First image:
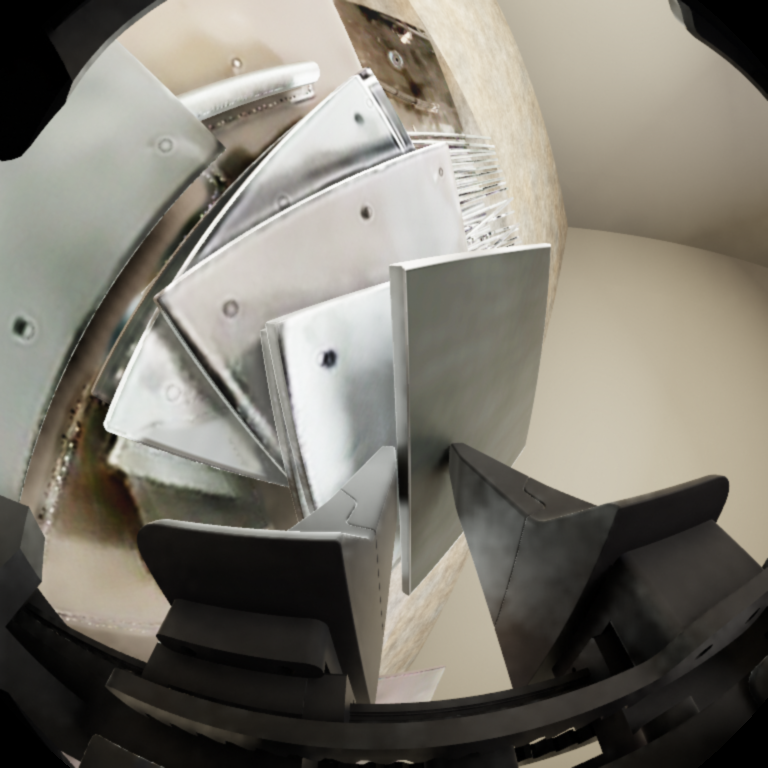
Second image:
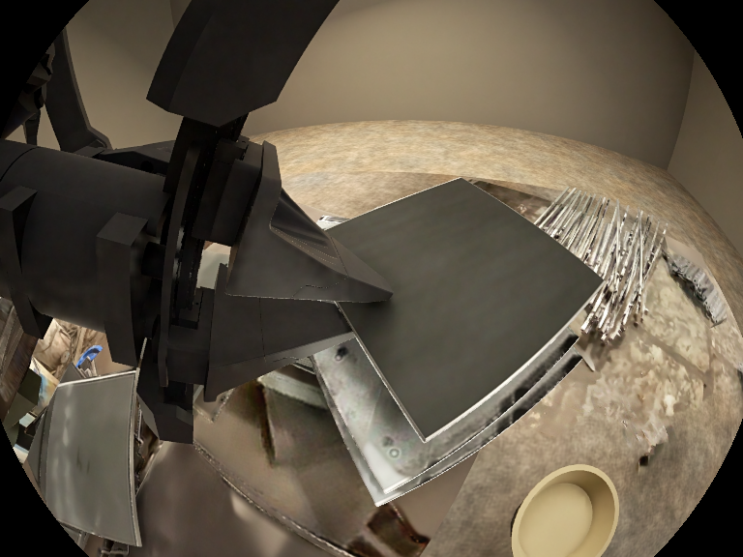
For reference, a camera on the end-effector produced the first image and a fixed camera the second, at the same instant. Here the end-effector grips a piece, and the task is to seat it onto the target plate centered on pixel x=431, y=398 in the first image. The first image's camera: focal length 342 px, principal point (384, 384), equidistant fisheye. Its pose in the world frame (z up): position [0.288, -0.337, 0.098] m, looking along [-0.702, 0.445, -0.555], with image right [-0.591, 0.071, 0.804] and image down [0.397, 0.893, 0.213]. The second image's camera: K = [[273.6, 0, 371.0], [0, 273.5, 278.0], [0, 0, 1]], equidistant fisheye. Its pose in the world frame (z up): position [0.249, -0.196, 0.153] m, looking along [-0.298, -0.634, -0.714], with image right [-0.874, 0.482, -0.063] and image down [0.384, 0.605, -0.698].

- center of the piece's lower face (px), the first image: (490, 401)
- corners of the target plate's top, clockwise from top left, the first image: (271, 323), (490, 256), (483, 423), (340, 588)
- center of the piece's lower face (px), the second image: (454, 263)
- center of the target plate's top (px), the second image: (413, 292)
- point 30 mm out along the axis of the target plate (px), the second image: (415, 248)
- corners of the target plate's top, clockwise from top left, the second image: (279, 282), (444, 217), (545, 299), (347, 429)
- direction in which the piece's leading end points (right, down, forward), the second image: [0.11, 0.66, 0.74]
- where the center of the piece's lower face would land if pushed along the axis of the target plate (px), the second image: (450, 285)
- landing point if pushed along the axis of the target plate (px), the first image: (454, 392)
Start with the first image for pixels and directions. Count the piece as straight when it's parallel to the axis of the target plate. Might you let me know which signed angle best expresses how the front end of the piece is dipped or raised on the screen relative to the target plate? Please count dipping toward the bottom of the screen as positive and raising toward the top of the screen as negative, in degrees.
-3°
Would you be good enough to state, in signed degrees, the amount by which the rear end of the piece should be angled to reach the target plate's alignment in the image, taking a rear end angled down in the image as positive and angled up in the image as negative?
-3°
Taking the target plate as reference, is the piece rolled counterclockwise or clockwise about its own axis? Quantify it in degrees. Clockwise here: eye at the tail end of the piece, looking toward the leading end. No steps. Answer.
0 deg
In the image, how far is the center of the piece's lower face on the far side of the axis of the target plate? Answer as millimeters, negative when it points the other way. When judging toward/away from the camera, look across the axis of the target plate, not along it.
21.1
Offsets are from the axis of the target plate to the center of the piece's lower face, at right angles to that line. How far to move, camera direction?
21.1 mm toward the camera.
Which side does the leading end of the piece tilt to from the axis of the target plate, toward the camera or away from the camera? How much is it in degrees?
away, 3 deg
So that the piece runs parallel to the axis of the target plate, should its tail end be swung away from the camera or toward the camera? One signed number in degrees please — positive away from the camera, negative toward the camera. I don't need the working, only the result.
3
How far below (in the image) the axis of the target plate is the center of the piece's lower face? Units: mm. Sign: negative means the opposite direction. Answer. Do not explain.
-4.7
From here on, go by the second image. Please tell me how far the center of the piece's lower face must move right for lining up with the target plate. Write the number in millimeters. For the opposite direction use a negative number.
-19.6
